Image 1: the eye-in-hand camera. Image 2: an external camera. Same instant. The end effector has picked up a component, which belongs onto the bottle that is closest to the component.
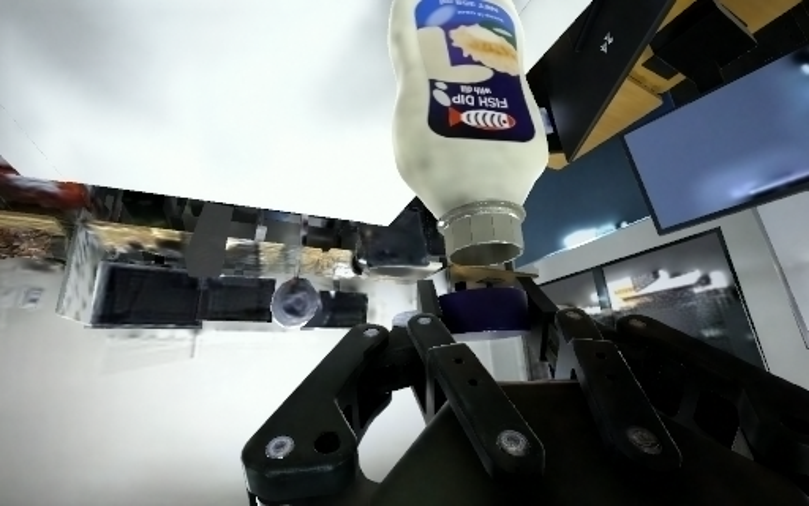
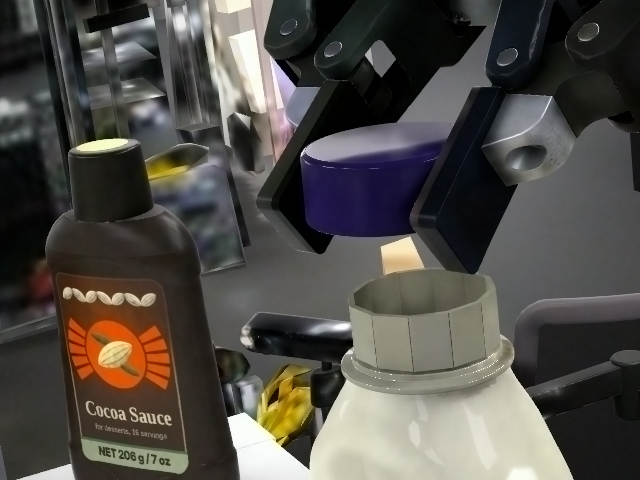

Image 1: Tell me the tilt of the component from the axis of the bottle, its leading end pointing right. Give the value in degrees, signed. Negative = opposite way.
0
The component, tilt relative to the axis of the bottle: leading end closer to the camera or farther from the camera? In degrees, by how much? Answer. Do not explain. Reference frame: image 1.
0°
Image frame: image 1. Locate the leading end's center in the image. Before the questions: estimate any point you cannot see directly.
(477, 297)
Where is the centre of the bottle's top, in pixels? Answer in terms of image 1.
(484, 255)
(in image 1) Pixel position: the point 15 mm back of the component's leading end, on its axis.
(481, 332)
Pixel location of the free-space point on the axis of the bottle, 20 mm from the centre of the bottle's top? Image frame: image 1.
(490, 298)
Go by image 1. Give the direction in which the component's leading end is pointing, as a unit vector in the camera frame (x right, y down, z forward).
[-0.04, -0.94, 0.33]
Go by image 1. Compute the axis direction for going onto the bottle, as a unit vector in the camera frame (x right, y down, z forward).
[-0.04, -0.94, 0.34]
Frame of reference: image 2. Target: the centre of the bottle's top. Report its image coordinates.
(421, 291)
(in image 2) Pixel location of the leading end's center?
(393, 212)
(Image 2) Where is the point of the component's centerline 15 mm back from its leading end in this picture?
(386, 149)
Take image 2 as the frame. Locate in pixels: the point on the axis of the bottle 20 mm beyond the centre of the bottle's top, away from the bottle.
(412, 209)
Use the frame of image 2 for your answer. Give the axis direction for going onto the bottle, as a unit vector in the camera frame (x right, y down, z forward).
[0.12, 0.95, 0.29]
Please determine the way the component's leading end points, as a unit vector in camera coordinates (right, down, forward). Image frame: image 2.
[0.12, 0.95, 0.29]
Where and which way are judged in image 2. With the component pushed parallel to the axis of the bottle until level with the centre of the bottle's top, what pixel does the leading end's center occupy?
(402, 289)
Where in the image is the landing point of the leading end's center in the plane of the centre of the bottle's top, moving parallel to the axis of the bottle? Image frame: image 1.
(473, 256)
